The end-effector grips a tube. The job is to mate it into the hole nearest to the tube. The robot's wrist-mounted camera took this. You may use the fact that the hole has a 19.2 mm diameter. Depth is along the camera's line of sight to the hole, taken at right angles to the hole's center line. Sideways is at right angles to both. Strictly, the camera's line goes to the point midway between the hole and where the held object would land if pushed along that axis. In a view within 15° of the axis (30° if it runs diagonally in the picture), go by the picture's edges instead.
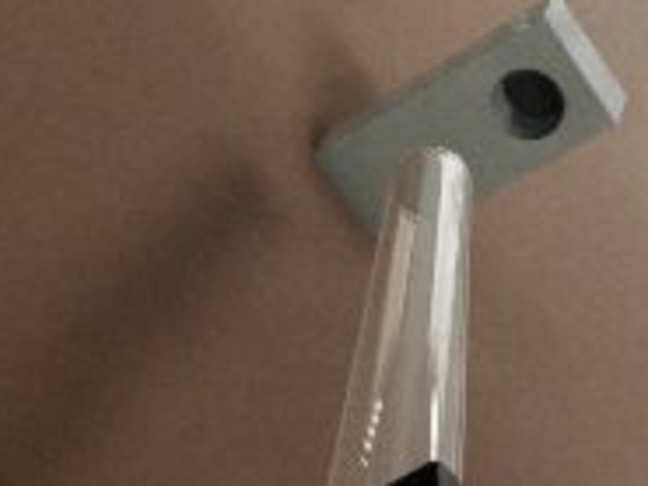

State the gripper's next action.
Tilt the tube's rear end 8° left and 10° to the far side, pivoting on its leading end. Move the tube 10.9 mm right and 5.6 mm to the near side. Then push it straight in.
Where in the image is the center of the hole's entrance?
(527,105)
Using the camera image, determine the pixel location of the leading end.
(430,184)
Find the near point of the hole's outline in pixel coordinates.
(544,74)
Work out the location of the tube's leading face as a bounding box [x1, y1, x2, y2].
[389, 145, 471, 223]
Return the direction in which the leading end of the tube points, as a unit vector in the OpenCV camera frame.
[-0.02, -0.28, 0.96]
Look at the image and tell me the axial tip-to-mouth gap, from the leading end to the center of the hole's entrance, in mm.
52.6 mm
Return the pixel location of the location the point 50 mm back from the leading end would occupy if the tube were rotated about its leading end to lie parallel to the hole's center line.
(366,291)
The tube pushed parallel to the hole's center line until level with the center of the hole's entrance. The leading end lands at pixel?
(480,102)
